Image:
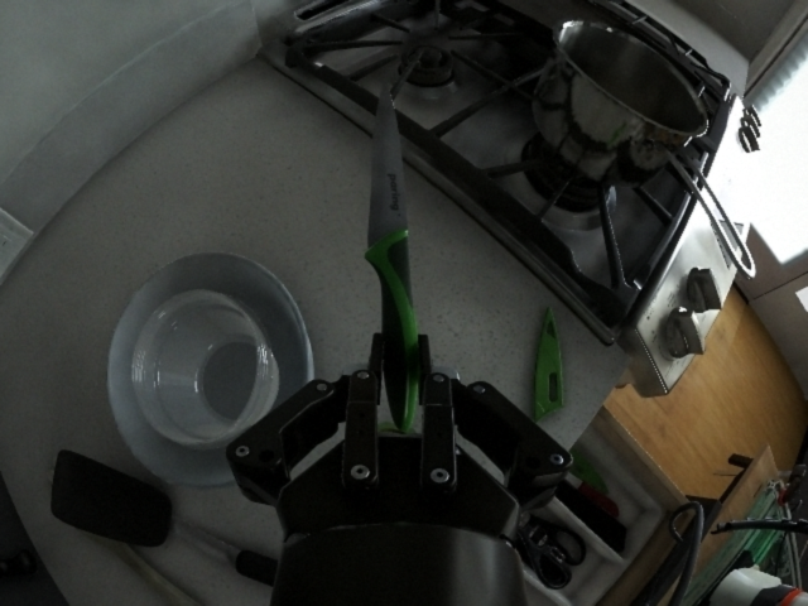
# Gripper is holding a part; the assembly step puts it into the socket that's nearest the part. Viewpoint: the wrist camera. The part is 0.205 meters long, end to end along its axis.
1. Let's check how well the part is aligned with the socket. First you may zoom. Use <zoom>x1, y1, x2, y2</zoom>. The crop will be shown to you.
<zoom>350, 330, 480, 460</zoom>
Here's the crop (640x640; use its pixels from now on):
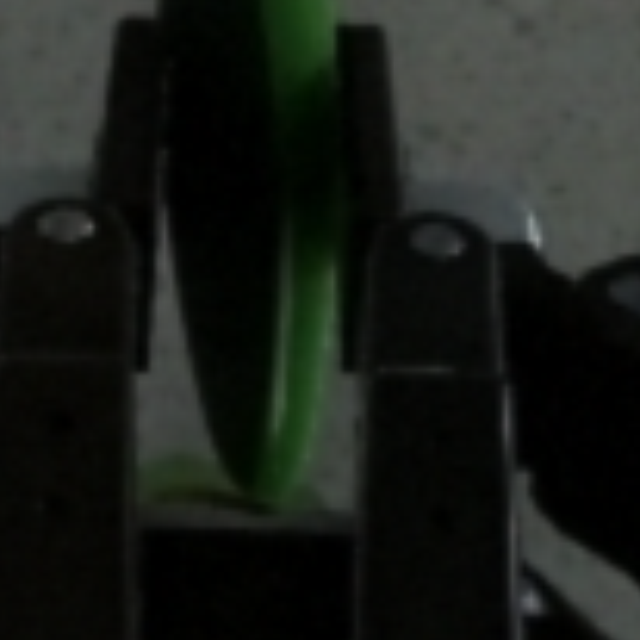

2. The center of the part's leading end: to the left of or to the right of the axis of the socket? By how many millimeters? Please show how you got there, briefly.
Leading end at (267,497), socket at (225,526)
Gap along the axis ≈ 5.3 mm
Pushed straight in, it lands at (258,532)
Its miss has a component of 33.3 px right
Scale that way ≈ 7.93 px/mm
Offset = 33.3 / 7.93 = 4.2 mm
Answer: Right, 4.2 mm

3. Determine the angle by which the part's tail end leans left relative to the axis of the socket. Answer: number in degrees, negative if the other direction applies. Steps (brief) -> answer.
Leading end at (267,497)
50 mm back along its center line: (244,133)
If it were straight, that would be at (358,129)
The difference has a component of 109.0 px left
At about 8.68 px/mm, that's 109.0 / 8.68 = 12.6 mm
Its tail end leans asin(12.6 / 50) = 15° that way, so its leading end points right
Answer: 15

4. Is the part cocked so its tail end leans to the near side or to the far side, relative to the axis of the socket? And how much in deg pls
Near side, 6°

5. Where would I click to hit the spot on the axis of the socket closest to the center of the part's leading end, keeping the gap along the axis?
(234,491)
